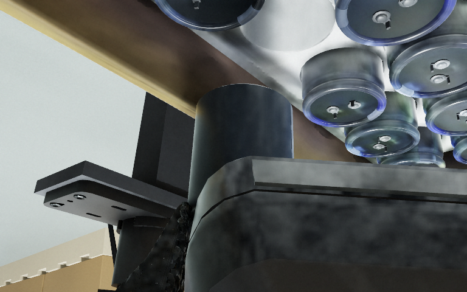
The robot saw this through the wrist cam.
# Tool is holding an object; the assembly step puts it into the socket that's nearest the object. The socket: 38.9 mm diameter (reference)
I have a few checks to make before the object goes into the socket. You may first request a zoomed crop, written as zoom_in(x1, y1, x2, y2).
zoom_in(140, 0, 390, 250)
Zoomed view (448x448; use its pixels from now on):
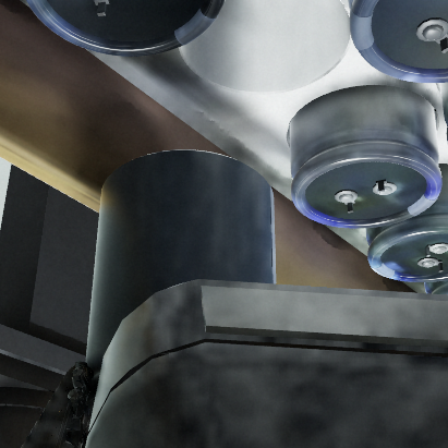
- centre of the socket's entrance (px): (263, 39)
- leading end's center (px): (187, 196)
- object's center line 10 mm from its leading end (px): (185, 235)
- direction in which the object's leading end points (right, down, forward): [0.04, -0.89, 0.46]
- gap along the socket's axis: 37 mm
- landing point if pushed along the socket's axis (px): (193, 66)
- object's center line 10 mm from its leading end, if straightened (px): (185, 236)
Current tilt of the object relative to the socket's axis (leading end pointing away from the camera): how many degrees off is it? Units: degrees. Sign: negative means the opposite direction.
1
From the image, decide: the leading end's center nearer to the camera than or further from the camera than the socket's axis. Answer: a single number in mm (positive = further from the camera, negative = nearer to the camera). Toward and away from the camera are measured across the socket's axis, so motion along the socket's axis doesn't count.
10
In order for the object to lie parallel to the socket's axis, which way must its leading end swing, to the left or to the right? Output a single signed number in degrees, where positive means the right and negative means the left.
1
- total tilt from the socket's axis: 2°
